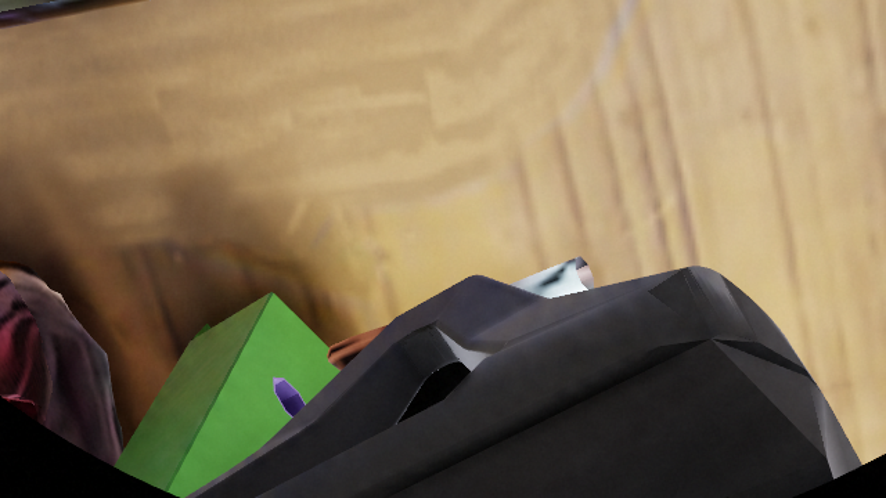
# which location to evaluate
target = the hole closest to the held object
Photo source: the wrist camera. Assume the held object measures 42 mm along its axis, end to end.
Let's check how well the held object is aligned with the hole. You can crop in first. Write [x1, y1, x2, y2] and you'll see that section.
[120, 228, 390, 498]
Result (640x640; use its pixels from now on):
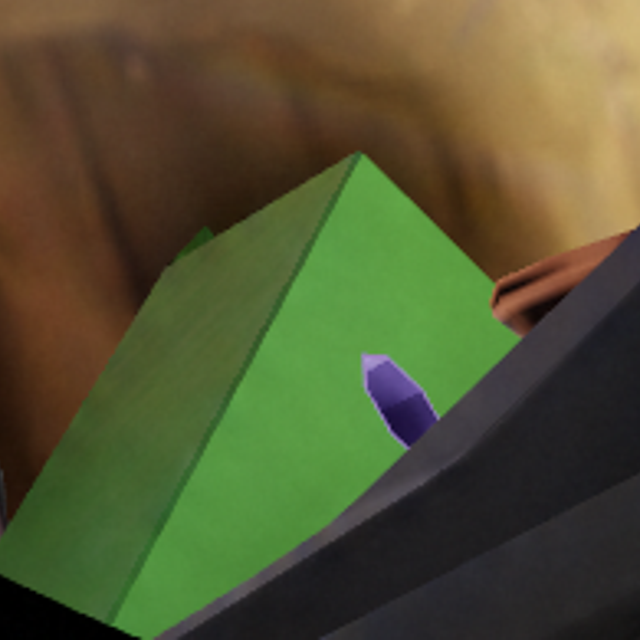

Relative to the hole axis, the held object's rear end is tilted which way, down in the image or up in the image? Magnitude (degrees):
down, 5°

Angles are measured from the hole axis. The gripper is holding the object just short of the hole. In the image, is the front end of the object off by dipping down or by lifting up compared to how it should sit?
up

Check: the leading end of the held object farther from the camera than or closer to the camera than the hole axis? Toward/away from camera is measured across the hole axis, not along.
closer

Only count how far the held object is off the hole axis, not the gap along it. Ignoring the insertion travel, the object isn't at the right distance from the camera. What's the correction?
Move it farther from the camera.

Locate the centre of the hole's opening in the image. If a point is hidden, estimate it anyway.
(407, 411)

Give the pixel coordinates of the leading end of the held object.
(510, 338)

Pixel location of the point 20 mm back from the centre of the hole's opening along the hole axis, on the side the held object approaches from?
(620, 302)

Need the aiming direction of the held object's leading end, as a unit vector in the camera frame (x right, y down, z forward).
[-0.80, 0.35, 0.49]

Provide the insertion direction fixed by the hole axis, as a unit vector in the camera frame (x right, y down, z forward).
[-0.77, 0.43, 0.47]

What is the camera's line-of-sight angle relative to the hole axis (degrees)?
49°
